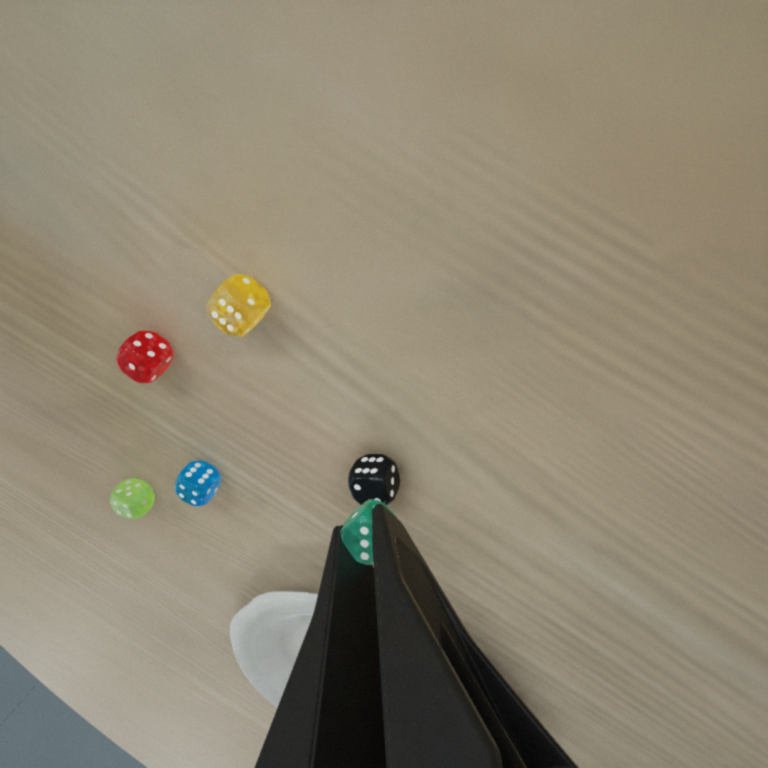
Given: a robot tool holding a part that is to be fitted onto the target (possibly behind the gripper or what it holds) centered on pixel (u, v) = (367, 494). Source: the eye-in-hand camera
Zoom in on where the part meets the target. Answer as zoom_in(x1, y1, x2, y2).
zoom_in(320, 440, 470, 590)
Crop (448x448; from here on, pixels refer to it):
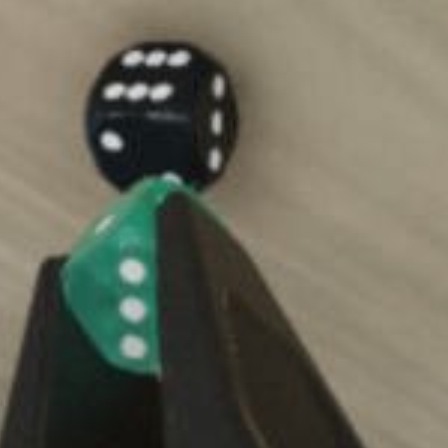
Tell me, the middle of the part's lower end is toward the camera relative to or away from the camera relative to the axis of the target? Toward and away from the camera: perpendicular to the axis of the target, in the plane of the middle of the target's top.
toward
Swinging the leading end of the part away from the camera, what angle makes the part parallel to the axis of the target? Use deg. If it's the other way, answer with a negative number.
-20
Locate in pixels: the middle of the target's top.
(141, 161)
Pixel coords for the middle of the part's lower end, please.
(166, 240)
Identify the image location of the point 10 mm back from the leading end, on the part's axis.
(143, 288)
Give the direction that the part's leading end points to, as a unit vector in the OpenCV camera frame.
[0.22, -0.24, 0.95]
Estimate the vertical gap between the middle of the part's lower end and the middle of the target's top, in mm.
11.0 mm
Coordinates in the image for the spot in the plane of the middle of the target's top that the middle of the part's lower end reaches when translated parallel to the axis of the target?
(200, 168)
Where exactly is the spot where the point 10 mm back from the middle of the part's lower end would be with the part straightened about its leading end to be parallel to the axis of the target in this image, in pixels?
(132, 311)
